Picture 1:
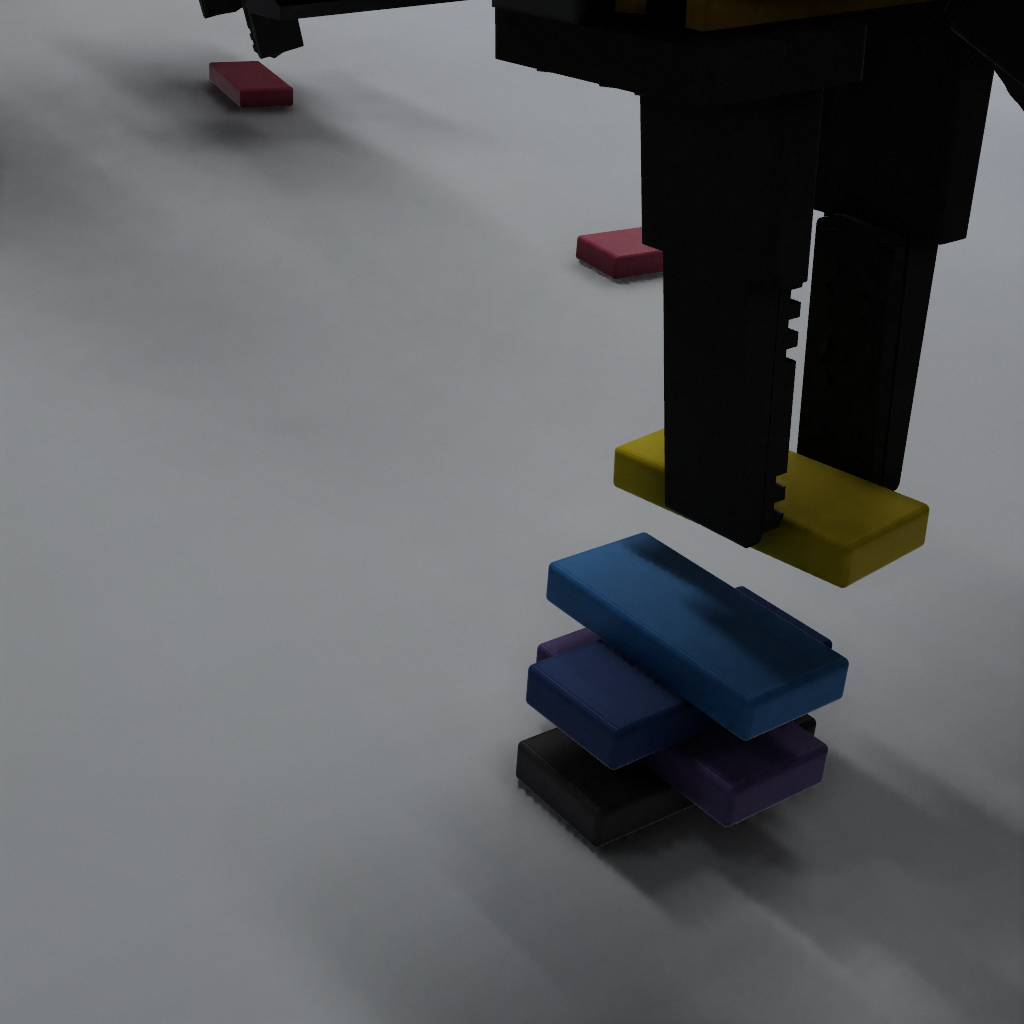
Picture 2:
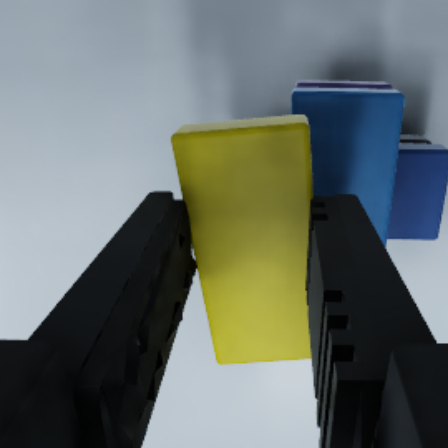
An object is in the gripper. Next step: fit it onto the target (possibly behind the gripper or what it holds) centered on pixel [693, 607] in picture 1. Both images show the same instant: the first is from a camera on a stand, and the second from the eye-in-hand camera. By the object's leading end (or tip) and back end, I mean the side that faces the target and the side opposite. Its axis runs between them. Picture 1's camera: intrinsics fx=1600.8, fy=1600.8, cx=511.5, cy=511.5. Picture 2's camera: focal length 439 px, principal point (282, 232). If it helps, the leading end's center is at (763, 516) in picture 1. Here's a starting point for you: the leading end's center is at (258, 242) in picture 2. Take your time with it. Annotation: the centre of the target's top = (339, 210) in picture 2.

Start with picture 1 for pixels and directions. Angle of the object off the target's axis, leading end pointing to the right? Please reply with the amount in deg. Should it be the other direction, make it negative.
+3

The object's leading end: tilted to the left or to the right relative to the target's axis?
right

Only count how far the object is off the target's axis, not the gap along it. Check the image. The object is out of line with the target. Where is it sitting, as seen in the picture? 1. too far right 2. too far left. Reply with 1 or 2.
1

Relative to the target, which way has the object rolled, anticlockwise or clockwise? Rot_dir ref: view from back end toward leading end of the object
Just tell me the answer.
anticlockwise

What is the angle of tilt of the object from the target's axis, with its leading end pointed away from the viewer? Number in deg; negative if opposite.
-1

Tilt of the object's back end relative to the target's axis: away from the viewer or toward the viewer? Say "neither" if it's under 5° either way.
neither

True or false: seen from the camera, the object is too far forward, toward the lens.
False

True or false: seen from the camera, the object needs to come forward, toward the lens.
True
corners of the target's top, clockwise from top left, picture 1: (544, 560), (645, 527), (855, 659), (751, 703)
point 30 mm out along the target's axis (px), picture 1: (719, 416)
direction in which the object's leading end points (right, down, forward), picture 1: [-0.02, 0.89, 0.45]
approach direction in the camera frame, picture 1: [-0.06, 0.88, 0.47]
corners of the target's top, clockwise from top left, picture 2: (290, 89), (408, 92), (380, 307), (285, 304)
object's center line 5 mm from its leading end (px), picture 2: (256, 257)
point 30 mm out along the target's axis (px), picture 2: (362, 296)
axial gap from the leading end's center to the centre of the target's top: 9.6 mm
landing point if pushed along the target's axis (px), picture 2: (261, 221)
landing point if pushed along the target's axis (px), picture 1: (754, 572)

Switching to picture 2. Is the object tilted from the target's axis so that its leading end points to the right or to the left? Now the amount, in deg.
1° left

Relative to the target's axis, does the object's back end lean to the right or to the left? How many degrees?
1° right
